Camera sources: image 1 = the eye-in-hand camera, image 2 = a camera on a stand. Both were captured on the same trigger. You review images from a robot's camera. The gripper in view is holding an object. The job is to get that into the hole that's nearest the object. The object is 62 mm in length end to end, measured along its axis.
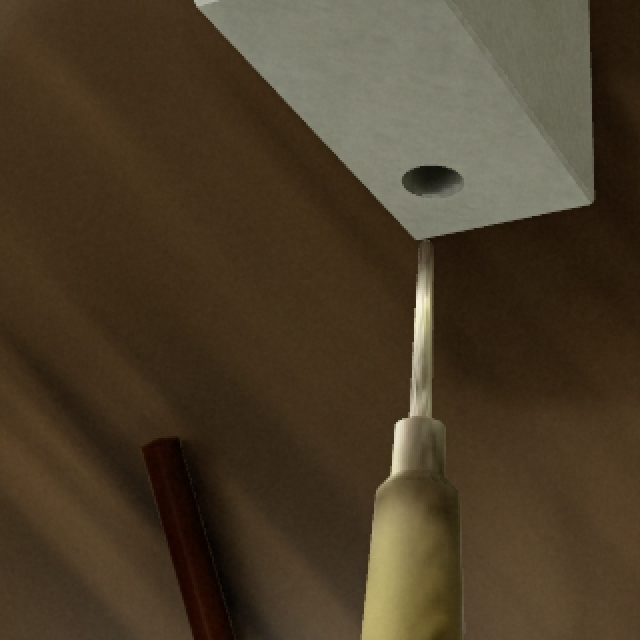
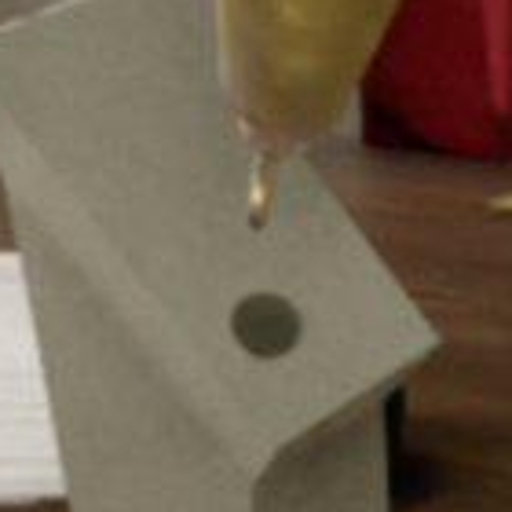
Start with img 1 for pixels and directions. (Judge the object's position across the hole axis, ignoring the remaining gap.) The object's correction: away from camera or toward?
Away from the camera.

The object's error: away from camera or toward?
Toward the camera.
